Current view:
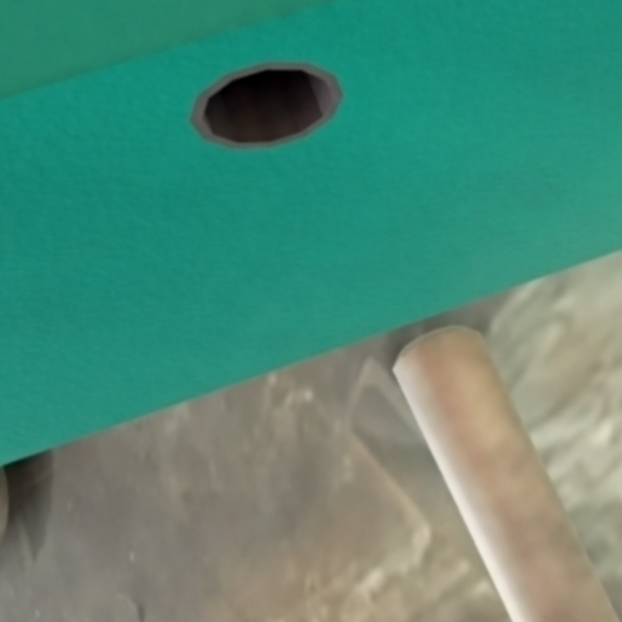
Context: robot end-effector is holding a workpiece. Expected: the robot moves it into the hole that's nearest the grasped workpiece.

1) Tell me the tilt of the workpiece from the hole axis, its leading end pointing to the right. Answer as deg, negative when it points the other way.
-4
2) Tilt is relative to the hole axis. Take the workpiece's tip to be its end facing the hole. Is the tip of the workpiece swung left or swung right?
It's swung left.
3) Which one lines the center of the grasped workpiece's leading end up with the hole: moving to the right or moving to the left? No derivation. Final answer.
Left
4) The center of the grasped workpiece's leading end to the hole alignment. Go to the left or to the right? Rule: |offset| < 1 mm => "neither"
Left
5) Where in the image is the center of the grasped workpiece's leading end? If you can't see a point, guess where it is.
(432, 343)
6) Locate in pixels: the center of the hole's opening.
(268, 107)
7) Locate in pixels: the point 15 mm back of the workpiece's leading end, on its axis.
(493, 469)
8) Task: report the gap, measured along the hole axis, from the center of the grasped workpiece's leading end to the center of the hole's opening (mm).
30.3
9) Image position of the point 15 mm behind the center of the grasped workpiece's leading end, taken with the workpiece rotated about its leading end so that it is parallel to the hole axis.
(483, 473)
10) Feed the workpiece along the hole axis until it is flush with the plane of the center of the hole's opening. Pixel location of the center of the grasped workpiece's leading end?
(334, 88)
